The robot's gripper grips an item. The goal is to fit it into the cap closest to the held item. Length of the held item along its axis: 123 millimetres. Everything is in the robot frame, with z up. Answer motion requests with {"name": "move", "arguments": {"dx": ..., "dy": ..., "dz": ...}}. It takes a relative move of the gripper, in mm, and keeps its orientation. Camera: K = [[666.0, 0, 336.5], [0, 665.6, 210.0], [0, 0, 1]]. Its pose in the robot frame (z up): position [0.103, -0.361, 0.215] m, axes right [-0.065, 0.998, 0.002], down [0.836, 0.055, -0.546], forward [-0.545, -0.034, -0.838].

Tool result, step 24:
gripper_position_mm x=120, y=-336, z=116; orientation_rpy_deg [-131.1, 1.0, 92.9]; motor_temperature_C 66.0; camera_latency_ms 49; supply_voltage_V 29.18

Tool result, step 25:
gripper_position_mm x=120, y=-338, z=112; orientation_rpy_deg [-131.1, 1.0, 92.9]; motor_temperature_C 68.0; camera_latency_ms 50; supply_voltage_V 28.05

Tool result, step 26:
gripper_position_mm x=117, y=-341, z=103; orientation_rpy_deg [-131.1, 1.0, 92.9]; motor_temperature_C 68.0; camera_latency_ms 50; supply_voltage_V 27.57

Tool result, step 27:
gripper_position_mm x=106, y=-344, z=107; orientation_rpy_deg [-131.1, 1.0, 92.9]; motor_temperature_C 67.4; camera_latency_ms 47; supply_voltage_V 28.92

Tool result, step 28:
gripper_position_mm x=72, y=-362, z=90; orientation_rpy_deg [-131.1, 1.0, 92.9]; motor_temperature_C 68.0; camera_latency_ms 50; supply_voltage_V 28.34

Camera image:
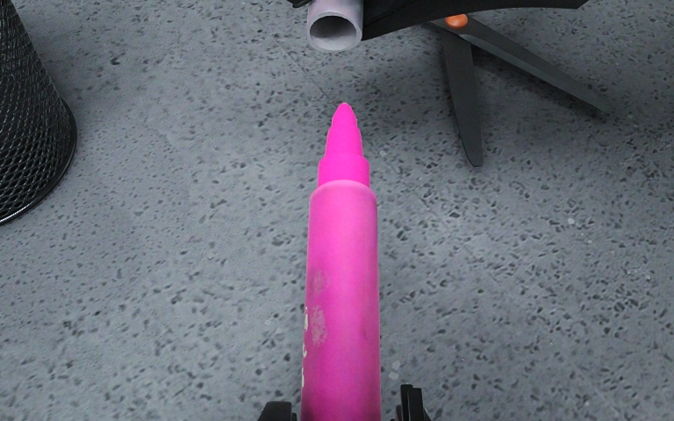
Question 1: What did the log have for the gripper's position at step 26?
x=117, y=-341, z=103
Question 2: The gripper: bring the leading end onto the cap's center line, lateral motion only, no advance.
{"name": "move", "arguments": {"dx": 0, "dy": -4, "dz": -5}}
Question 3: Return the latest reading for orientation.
[-131.1, 1.0, 92.9]
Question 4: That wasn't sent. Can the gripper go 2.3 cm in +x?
{"name": "move", "arguments": {"dx": 23, "dy": 0, "dz": 0}}
